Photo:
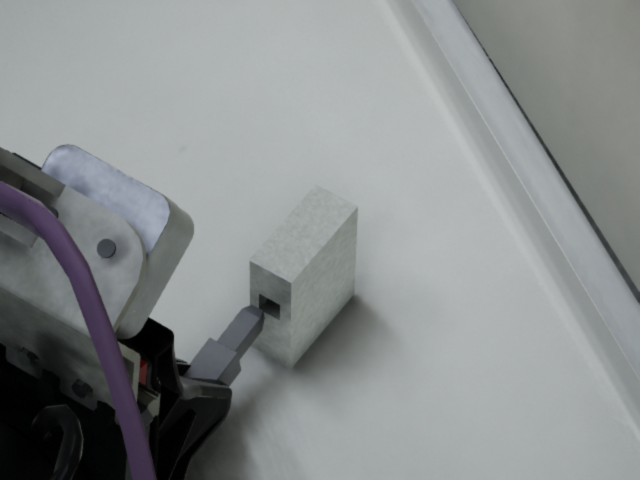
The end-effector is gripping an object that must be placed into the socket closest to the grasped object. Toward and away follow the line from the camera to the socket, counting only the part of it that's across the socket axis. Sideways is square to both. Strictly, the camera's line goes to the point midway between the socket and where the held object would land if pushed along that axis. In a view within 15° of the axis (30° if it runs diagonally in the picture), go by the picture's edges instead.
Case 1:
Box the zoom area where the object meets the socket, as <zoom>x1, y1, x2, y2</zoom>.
<zoom>200, 260, 330, 390</zoom>
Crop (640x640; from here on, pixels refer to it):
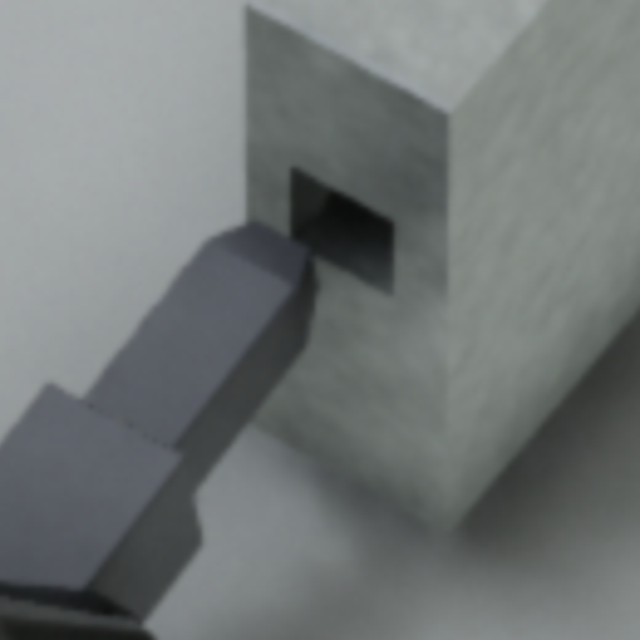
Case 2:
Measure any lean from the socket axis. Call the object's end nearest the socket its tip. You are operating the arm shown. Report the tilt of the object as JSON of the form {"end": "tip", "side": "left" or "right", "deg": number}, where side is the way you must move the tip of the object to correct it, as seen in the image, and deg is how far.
{"end": "tip", "side": "right", "deg": 4}
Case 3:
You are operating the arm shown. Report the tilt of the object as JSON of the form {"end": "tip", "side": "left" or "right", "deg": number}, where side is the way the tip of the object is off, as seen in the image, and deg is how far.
{"end": "tip", "side": "left", "deg": 4}
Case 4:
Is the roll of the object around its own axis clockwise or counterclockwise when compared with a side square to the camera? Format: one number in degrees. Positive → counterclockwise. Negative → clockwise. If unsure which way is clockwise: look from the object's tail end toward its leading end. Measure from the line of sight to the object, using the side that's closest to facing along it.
+23
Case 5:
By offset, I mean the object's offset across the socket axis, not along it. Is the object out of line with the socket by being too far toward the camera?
No
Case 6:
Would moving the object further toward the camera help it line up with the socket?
Yes
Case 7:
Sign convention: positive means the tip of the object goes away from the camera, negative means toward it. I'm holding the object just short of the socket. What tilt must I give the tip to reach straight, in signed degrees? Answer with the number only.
7
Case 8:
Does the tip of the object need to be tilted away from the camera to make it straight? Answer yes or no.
yes
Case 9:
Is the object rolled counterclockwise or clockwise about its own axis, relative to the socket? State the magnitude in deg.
1 degree counterclockwise
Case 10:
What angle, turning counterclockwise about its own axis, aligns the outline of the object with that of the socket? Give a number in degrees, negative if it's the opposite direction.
-1
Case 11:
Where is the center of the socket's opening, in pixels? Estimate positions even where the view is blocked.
[342, 231]
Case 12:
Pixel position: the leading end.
[287, 250]
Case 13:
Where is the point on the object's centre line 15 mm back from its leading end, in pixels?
[167, 408]
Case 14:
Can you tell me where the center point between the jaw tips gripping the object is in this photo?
[31, 507]
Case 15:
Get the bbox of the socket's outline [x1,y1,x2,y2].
[290, 164, 394, 298]
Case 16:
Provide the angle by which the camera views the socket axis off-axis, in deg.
60
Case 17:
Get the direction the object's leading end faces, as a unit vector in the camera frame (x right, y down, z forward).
[0.55, -0.72, 0.42]
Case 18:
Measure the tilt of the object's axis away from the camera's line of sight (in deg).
67
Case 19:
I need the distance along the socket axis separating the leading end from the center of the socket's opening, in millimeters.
1.8
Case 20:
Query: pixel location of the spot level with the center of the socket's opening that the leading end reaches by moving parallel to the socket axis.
[301, 234]
